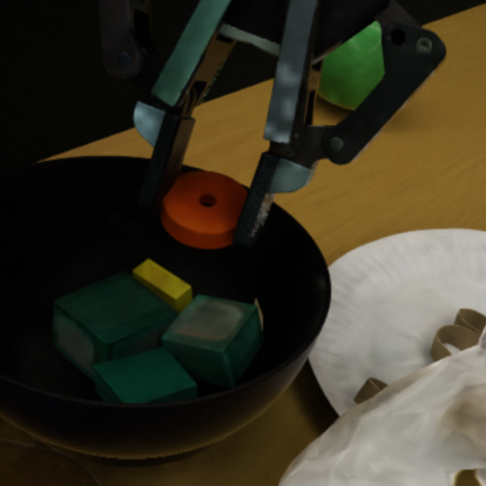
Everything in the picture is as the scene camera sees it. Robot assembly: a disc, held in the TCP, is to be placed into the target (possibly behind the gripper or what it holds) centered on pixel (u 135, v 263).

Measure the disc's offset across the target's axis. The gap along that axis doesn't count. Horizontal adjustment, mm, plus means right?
-26 mm
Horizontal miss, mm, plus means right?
26 mm
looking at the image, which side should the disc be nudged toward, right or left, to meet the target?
left
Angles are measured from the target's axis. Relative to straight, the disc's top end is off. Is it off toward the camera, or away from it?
toward
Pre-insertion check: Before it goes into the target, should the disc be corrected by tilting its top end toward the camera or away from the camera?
Its top end should be tilted 9° away from the camera.
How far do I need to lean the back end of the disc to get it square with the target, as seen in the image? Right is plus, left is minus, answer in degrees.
2°
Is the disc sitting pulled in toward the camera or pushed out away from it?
Pulled in toward the camera, 4 mm.
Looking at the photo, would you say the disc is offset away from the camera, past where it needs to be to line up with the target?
No
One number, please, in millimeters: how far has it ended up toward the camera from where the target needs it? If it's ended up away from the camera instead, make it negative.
+4 mm
